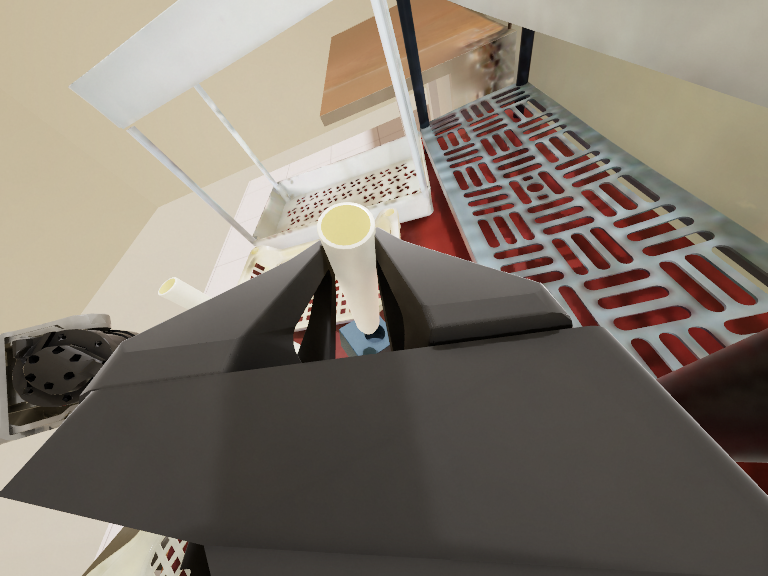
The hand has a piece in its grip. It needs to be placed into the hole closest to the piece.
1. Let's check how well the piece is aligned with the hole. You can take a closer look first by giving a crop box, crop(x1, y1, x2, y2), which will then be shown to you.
crop(290, 270, 410, 390)
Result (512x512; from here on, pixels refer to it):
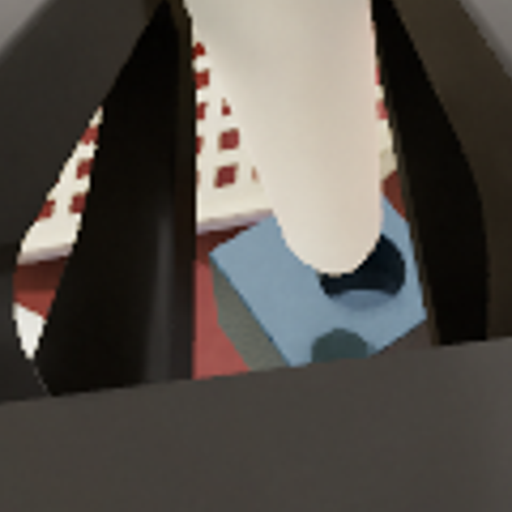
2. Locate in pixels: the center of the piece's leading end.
(336, 238)
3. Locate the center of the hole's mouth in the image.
(361, 268)
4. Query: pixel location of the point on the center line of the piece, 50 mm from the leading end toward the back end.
(319, 163)
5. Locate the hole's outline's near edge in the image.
(358, 310)
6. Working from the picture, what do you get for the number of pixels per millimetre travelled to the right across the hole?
4.3
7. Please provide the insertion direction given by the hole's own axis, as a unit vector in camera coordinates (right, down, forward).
[-0.08, 0.60, 0.79]
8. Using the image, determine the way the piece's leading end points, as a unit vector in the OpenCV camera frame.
[0.00, 0.39, 0.92]
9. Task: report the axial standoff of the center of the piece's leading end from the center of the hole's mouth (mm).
28 mm
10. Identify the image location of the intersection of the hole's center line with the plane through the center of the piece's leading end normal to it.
(367, 208)
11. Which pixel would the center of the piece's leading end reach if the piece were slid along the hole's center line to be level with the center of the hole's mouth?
(332, 297)
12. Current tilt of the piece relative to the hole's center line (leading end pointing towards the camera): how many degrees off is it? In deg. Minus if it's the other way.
-15
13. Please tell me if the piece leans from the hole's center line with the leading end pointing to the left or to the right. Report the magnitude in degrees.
Right, 4°
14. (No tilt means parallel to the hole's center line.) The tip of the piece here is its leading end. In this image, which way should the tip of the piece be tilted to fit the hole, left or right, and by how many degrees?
Left, 4 degrees
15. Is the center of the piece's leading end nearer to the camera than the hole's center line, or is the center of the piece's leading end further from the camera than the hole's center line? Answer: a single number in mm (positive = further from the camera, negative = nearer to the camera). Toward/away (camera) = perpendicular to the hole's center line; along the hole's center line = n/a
-8
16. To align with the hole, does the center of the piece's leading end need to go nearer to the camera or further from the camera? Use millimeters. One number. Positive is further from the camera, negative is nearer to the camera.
8
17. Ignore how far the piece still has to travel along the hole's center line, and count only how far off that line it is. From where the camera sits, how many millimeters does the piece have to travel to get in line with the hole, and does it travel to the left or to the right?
6 mm, to the right
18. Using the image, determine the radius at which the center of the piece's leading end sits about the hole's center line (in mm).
10 mm
